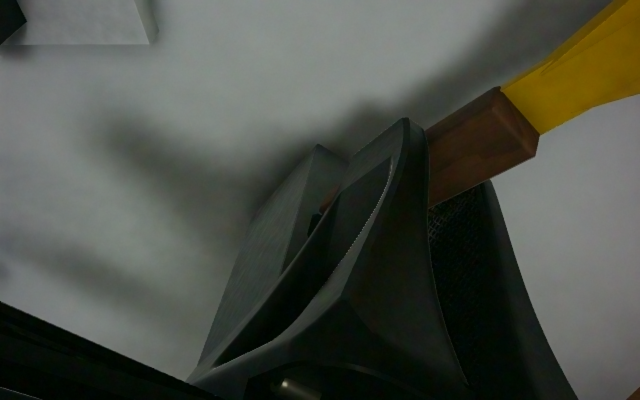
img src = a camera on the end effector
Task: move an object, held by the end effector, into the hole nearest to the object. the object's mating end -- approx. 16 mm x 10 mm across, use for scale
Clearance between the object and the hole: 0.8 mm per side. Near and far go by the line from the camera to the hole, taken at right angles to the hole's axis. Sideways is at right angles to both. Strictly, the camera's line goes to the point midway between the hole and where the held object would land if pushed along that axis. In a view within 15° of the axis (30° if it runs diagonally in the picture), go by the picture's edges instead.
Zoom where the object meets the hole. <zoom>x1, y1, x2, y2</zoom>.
<zoom>260, 50, 550, 340</zoom>
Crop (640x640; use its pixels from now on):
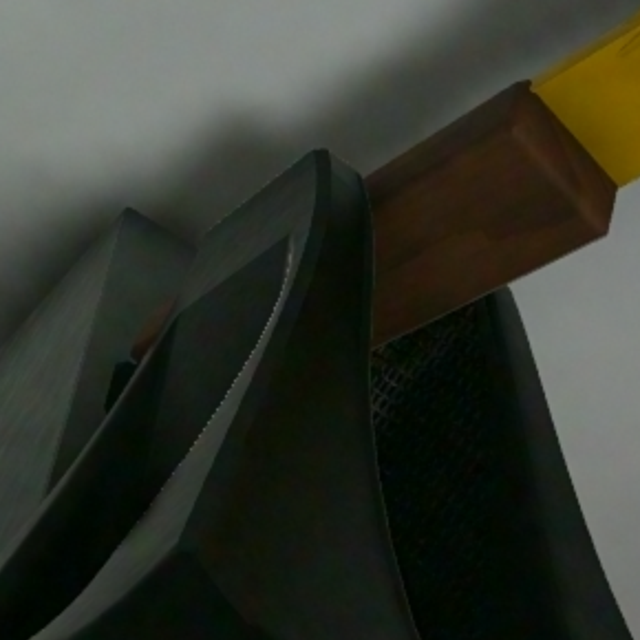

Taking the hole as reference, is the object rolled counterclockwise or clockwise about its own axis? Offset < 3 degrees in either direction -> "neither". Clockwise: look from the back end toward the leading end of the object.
Clockwise

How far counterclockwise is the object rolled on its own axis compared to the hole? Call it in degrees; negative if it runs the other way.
-10

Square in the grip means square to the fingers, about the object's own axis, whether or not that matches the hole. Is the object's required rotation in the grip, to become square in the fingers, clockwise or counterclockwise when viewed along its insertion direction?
Counterclockwise

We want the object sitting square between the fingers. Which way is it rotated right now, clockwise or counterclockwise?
Right now it's rotated clockwise, by 12°.

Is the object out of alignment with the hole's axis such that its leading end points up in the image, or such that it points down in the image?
Up

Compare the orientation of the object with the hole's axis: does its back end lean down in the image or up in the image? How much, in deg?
9 degrees down
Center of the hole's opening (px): (163, 415)
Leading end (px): (177, 372)
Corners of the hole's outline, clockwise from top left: (117, 354), (221, 413), (210, 478), (101, 417)
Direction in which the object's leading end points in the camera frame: [-0.59, 0.37, 0.71]
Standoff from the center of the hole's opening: 6.7 mm
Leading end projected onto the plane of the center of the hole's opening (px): (150, 396)
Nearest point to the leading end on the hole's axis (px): (190, 392)
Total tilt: 10 degrees
